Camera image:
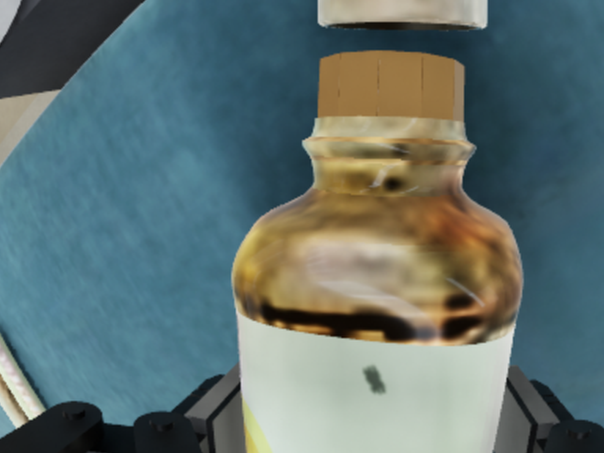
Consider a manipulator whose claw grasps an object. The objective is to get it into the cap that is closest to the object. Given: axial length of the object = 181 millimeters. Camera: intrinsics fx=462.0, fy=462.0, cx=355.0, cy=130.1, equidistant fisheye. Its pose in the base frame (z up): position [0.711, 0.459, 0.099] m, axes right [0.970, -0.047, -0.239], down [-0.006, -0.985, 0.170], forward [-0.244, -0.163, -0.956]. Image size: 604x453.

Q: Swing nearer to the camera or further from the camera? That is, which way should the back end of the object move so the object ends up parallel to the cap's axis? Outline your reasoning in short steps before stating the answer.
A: Leading end at (391, 64)
50 mm back along its center line: (384, 271)
If it were straight, that would be at (387, 256)
The difference has a component of 18.1 px nearer to the camera
At about 1.73 px/mm, that's 18.1 / 1.73 = 10.5 mm
Its back end leans asin(10.5 / 50) = 12° that way, so its leading end points further from the camera
Answer: Further
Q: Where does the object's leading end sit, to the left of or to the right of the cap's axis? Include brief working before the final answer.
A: Leading end at (391, 64), cap at (402, 26)
Gap along the axis ≈ 9.2 mm
Pushed straight in, it lands at (391, 26)
Its miss has a component of 10.5 px to the left
Scale that way ≈ 4.16 px/mm
Offset = 10.5 / 4.16 = 2.5 mm
Answer: Left
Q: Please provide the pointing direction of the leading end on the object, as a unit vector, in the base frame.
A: [0.03, 0.98, -0.21]
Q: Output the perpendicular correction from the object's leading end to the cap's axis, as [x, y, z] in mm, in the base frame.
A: [2.4, -0.1, -1.0]
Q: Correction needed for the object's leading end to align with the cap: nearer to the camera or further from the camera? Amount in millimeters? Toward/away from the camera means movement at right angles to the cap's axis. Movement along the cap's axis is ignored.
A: Unclear from this view: somewhere between 5.0 mm nearer and 25.0 mm further. I'd look again from closer, or from another side.
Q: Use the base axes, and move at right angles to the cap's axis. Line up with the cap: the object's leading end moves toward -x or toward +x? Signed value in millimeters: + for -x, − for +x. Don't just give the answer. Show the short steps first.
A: Move to the right ≈ 2.5 mm, along [0.99, -0.05, -0.15]
Move further from the camera ≈ 0.6 mm, along [-0.15, 0.00, -0.99]
x: 2.5 × 0.99 + 0.6 × -0.15 = 2.4 mm
Answer: -2.4
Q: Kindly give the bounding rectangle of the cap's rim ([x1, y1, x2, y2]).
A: [326, 22, 476, 30]
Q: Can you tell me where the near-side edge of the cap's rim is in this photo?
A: (403, 22)
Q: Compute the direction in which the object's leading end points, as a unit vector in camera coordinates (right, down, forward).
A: [0.03, -1.00, 0.03]
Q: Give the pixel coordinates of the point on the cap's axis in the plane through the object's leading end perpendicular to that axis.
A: (401, 64)
